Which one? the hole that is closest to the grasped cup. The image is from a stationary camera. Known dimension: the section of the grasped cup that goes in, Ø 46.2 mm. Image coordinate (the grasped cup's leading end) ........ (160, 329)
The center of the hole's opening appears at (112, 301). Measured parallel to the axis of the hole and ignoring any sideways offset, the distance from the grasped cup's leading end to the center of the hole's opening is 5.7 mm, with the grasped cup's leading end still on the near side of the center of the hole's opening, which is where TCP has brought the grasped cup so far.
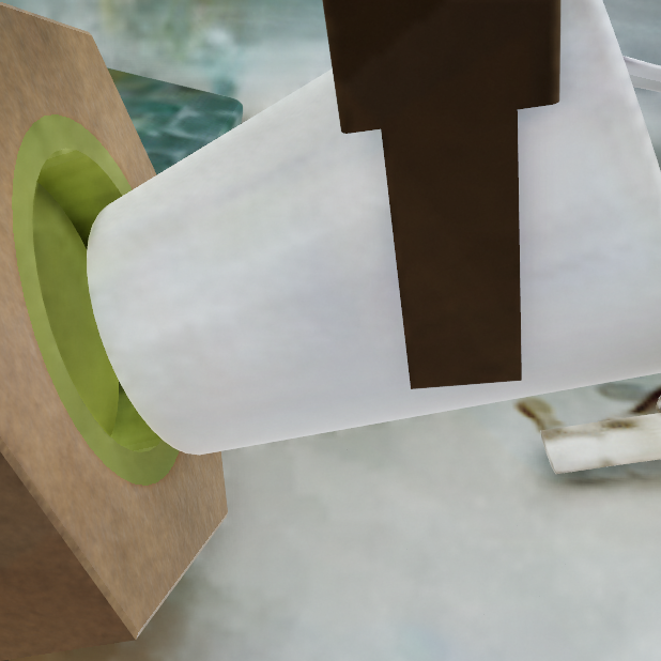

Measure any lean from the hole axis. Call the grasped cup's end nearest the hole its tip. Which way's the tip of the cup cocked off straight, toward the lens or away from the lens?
Away

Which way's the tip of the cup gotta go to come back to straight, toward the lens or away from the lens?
Toward

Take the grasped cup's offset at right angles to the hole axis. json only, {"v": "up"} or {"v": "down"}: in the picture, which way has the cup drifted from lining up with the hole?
{"v": "down"}

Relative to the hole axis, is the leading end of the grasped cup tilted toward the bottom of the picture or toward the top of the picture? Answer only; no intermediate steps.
Down

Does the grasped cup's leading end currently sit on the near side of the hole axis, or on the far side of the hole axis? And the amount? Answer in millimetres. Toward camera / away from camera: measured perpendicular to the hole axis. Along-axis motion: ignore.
Far side, 3.0 mm

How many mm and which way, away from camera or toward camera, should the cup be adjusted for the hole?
3.0 mm toward the camera.

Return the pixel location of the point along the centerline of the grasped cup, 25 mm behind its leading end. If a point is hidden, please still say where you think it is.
(297, 278)

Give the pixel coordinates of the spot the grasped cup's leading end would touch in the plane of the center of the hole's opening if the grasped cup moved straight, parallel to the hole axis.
(129, 337)

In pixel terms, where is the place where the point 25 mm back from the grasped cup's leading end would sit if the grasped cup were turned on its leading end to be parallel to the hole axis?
(304, 292)

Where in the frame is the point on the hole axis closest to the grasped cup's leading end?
(144, 292)
